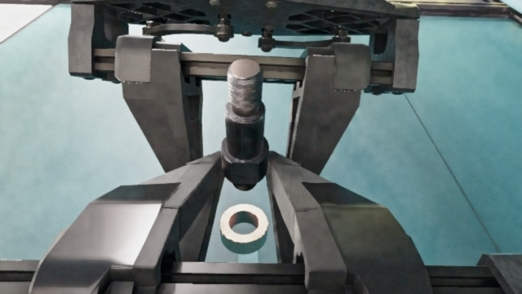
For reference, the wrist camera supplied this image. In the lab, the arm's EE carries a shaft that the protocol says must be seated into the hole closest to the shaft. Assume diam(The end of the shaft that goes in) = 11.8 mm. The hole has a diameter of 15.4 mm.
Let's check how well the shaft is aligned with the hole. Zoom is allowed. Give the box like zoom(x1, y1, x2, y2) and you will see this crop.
zoom(140, 80, 340, 280)
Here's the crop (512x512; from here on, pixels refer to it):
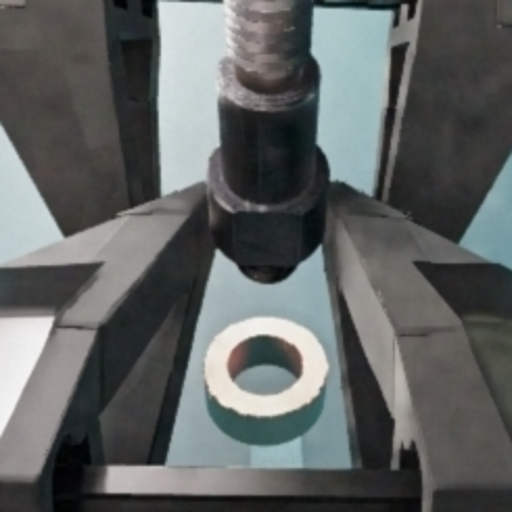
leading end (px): (266, 260)
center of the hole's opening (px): (265, 364)
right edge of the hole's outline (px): (303, 363)
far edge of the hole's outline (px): (265, 334)
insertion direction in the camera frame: [-0.03, 0.77, 0.64]
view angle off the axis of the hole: 38.3°
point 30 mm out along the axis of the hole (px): (265, 259)
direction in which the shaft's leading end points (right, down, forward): [-0.04, 0.63, 0.77]
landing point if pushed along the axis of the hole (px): (267, 358)

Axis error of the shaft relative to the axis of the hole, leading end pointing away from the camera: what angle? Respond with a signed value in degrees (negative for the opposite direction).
11.1
